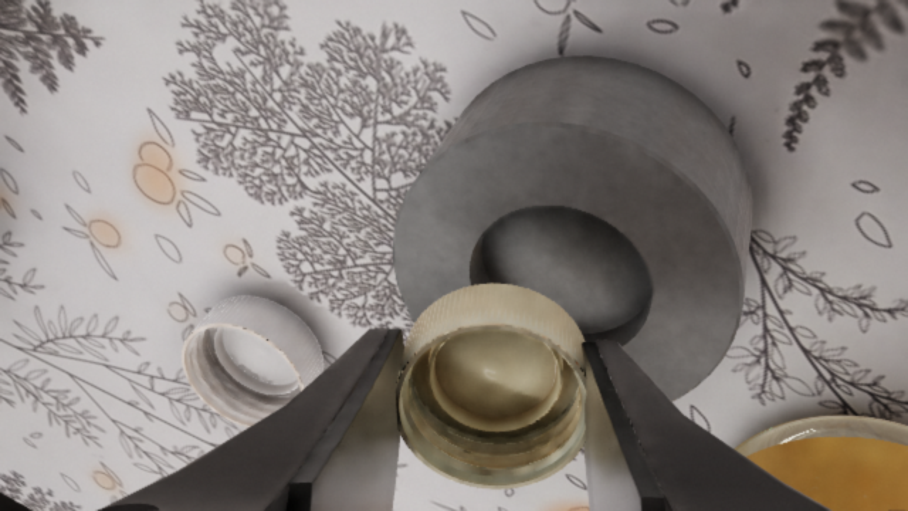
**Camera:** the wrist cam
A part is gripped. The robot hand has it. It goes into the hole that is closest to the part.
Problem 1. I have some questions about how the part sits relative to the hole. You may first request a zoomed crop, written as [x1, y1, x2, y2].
[330, 91, 750, 511]
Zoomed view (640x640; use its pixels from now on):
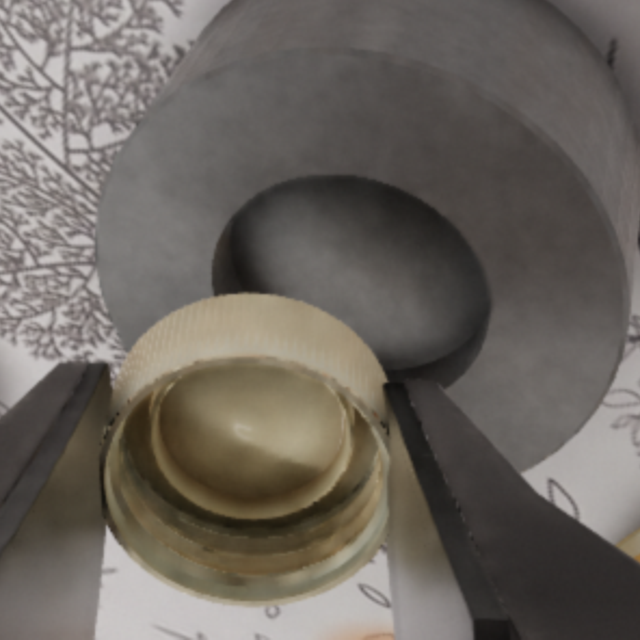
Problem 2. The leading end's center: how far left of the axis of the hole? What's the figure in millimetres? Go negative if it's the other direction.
5.0
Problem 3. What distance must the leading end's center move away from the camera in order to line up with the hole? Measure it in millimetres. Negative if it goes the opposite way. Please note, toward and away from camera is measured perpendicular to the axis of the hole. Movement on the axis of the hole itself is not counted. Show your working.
Leading end at (251,414), hole at (347,297)
Gap along the axis ≈ 19.4 mm
Pushed straight in, it lands at (294,312)
Its miss has a component of 33.5 px away from the camera
Scale that way ≈ 6.82 px/mm
Offset = 33.5 / 6.82 = 4.9 mm
Final answer: -4.9
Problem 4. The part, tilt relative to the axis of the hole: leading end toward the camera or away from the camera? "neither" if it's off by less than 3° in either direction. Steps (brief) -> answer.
Leading end at (251,414)
10 mm back along its center line: (248,468)
If it were straight, that would be at (226,475)
The difference has a component of 12.7 px toward the camera
At about 7.08 px/mm, that's 12.7 / 7.08 = 1.8 mm
Its back end leans asin(1.8 / 10) = 10° that way, so its leading end points away from the camera
Final answer: away
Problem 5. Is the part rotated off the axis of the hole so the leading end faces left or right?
left
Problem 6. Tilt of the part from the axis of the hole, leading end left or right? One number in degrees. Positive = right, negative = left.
-11
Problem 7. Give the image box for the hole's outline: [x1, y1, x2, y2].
[211, 174, 488, 409]
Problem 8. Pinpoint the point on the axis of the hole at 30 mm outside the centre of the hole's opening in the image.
(283,465)
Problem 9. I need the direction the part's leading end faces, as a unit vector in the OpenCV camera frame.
[0.07, -0.45, 0.89]
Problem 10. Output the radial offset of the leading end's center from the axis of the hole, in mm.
7.0 mm
